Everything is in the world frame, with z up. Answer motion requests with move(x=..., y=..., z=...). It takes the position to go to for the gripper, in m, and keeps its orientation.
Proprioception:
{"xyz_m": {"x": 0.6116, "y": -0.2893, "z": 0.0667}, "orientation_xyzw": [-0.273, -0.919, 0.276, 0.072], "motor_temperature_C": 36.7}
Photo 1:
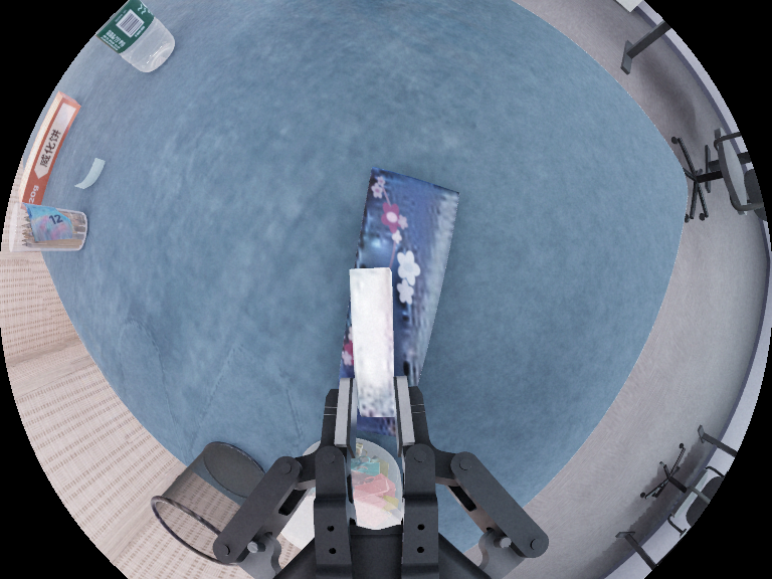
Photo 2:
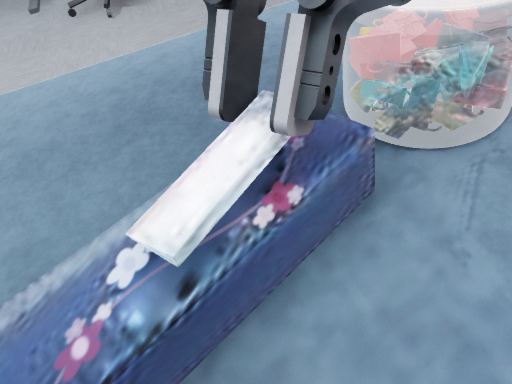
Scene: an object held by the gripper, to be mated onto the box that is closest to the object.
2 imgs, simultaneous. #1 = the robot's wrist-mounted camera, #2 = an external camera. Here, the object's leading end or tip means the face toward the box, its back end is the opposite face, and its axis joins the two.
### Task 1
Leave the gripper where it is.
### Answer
move(x=0.6116, y=-0.2893, z=0.0667)
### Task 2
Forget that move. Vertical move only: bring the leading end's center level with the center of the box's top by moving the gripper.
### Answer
move(x=0.6116, y=-0.2893, z=0.0504)
